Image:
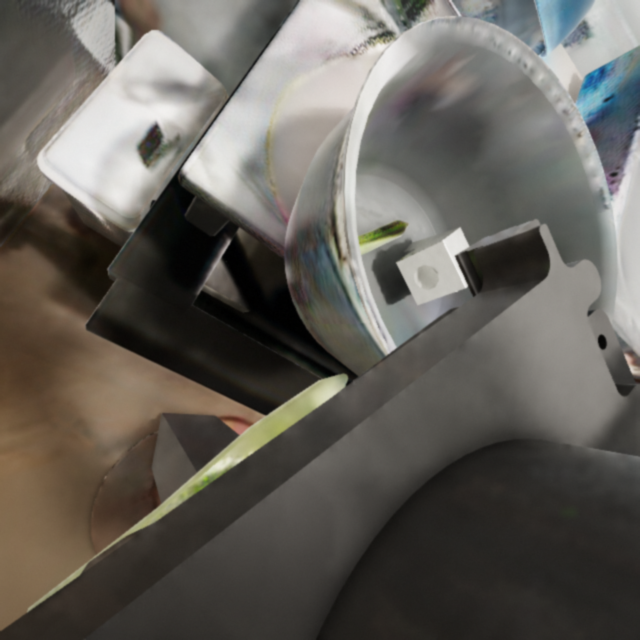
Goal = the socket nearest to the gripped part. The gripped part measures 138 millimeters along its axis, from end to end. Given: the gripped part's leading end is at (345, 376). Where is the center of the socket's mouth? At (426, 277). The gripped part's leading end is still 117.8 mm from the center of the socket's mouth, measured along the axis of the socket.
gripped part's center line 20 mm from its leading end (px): (320, 398)
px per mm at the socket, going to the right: 1.4
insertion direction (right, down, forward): [0.56, -0.40, 0.72]
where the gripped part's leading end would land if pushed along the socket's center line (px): (428, 294)
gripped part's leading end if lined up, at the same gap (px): (339, 353)
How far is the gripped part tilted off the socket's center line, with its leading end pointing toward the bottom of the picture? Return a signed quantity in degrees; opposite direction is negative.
-1.4
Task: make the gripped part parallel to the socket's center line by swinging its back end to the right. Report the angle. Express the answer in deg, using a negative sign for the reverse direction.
3.7
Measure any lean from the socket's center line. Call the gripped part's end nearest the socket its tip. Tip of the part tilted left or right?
Right
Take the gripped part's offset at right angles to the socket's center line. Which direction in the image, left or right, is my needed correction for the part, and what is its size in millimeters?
Left, 3.4 mm
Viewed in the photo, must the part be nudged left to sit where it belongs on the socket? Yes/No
Yes
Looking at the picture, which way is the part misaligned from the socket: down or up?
Down
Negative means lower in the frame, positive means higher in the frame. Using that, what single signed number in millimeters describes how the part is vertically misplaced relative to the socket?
-12.6 mm
